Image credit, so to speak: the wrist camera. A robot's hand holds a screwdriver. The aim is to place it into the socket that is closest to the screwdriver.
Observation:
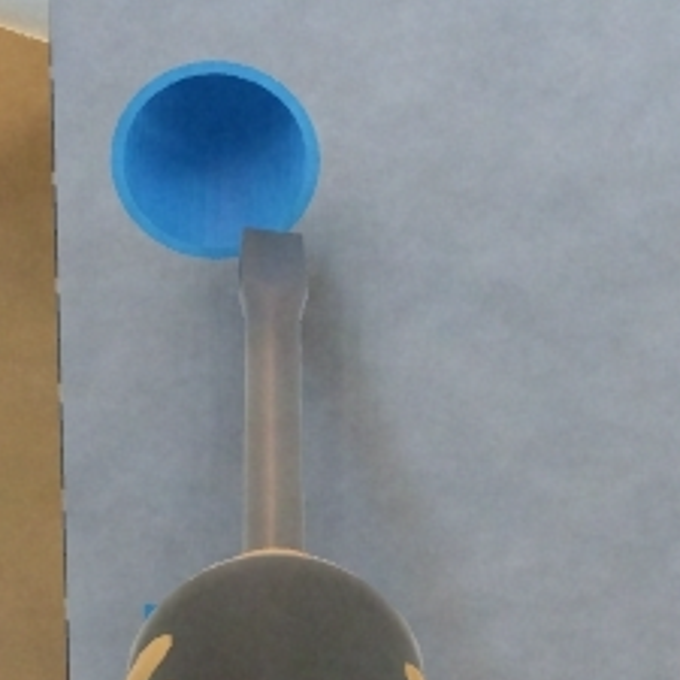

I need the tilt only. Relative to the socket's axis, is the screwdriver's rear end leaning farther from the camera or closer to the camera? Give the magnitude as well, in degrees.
closer, 0.9°
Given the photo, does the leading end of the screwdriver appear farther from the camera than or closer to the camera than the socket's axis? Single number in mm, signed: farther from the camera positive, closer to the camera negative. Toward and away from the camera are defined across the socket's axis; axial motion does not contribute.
3
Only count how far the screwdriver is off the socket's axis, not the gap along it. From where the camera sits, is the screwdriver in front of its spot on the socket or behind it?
behind
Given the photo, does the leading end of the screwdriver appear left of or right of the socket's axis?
right
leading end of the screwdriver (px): (272, 236)
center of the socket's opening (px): (215, 162)
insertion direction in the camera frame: [0.01, -0.68, 0.73]
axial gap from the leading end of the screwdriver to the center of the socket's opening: 3 mm
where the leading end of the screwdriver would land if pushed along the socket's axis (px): (272, 208)
